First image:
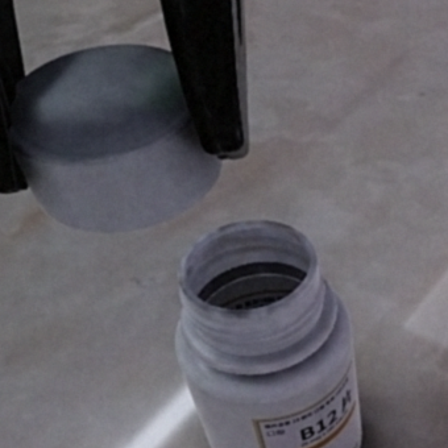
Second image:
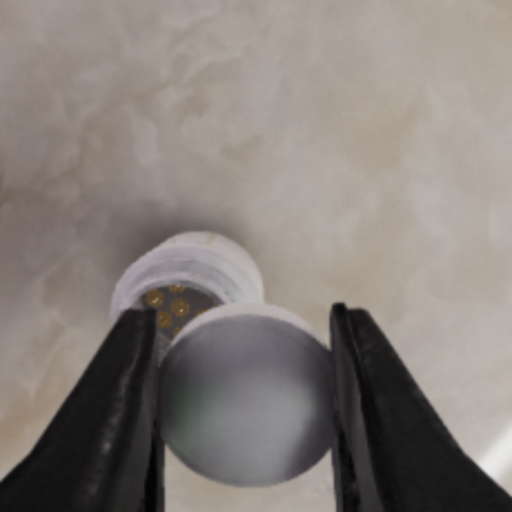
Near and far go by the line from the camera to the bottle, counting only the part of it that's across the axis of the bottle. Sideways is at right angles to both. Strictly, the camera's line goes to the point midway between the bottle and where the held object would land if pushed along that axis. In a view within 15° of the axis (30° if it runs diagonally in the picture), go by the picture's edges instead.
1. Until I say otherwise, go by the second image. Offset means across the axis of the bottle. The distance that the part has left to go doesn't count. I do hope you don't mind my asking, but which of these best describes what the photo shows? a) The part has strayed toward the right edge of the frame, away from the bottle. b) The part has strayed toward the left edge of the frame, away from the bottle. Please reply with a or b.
a

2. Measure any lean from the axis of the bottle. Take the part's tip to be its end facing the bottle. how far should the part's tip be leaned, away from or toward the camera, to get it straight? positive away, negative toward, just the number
-3°
